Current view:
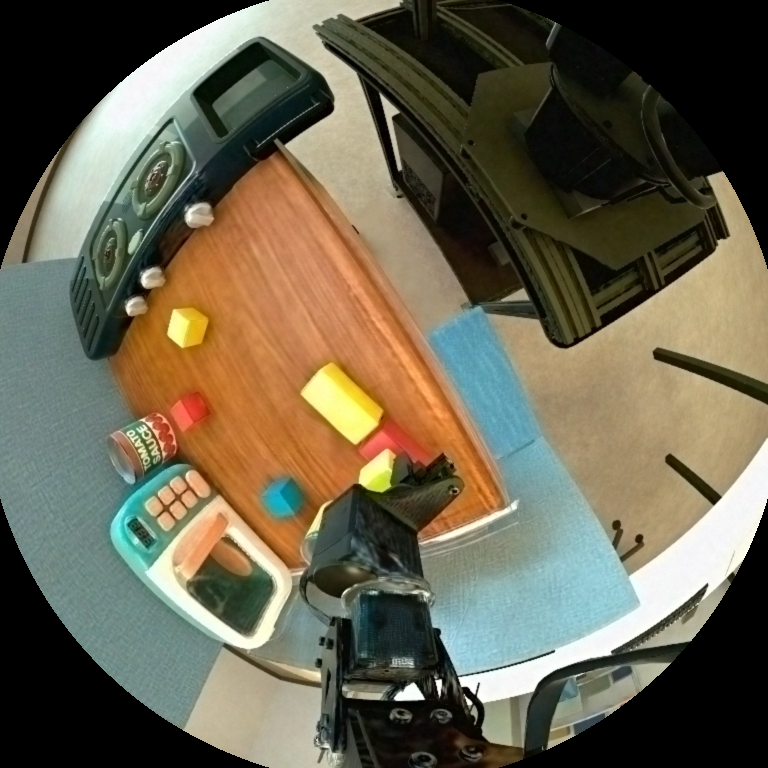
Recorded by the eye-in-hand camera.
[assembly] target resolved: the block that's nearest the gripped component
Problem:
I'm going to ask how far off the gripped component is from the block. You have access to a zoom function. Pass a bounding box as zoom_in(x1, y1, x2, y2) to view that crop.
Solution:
zoom_in(310, 360, 490, 540)
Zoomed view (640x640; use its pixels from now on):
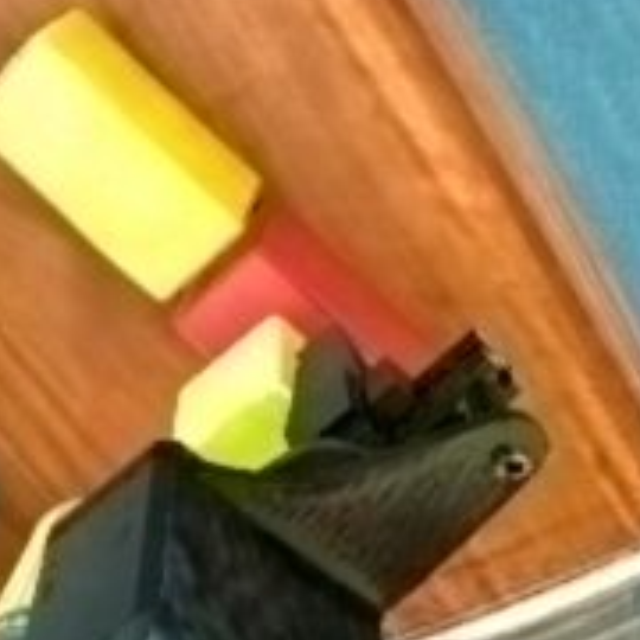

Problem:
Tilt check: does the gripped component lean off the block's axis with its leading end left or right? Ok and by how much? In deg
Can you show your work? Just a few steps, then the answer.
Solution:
Leading end at (272, 393)
20 mm back along its center line: (272, 444)
If it were straight, that would be at (258, 448)
The difference has a component of 12.5 px right
At about 5.04 px/mm, that's 12.5 / 5.04 = 2.5 mm
Its tail end leans asin(2.5 / 20) = 7° that way, so its leading end points left
Answer: 7° left

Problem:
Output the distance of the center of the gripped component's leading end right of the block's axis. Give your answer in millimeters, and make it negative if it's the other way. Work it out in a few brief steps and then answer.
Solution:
Leading end at (272, 393), block at (310, 375)
Gap along the axis ≈ 8.5 mm
Pushed straight on, it lands at (277, 373)
Its miss has a component of 33.5 px left
Scale that way ≈ 4.48 px/mm
Offset = 33.5 / 4.48 = 7.5 mm
Answer: -7.5

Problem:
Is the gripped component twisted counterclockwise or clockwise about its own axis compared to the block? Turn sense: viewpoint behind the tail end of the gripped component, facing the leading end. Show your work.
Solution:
Across its leading end, its midline runs from (223, 432) to (323, 352)
Matched to the block, that would run from (225, 434) to (320, 350)
So it's rolled about 3° clockwise
Answer: Clockwise

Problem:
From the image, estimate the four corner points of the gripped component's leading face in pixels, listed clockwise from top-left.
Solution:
(175, 391), (275, 308), (368, 394), (268, 471)

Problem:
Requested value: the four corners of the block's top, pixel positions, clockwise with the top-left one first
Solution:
(166, 324), (255, 244), (452, 421), (359, 488)

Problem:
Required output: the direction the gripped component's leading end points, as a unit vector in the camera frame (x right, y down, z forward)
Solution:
[0.01, -0.22, 0.97]

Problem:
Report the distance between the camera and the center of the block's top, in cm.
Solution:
22.2 cm

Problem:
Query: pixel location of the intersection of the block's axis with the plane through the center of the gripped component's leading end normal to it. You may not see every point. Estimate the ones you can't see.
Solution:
(307, 396)
